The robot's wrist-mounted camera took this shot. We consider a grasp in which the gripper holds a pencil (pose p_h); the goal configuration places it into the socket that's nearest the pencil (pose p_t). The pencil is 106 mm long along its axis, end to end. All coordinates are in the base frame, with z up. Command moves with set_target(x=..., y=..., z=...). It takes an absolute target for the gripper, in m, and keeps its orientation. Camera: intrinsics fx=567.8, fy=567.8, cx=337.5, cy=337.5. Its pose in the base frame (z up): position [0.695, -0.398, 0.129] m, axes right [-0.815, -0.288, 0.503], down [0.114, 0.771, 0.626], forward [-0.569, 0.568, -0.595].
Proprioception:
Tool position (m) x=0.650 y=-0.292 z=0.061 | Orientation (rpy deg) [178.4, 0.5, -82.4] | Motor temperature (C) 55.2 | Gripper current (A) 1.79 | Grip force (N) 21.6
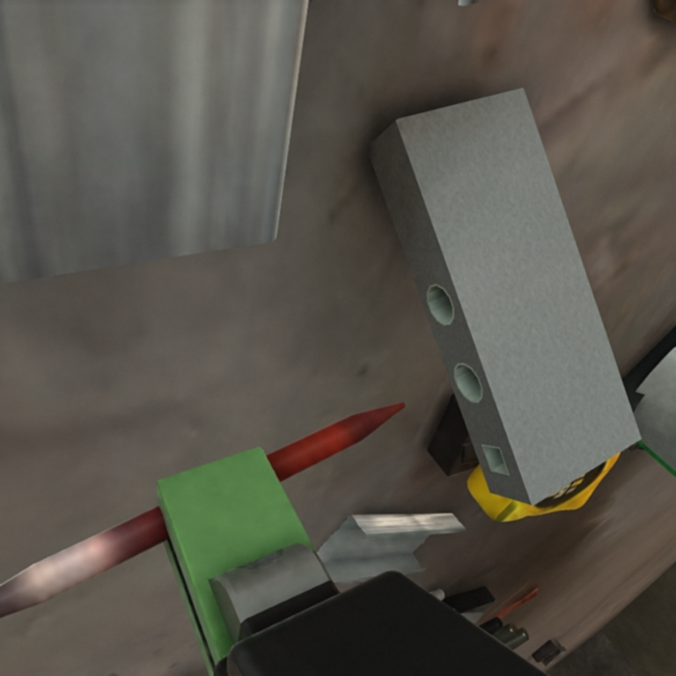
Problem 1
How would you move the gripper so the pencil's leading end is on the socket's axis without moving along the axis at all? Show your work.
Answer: Now at x=0.650 y=-0.292 z=0.061
Move by x=0.000 y=-0.001 z=0.003
x: 0.650 + 0.000 = 0.650
y: -0.292 - 0.001 = -0.293
z: 0.061 + 0.003 = 0.064
Final answer: set_target(x=0.650, y=-0.293, z=0.064)
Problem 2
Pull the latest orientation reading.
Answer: [178.4, 0.5, -82.4]
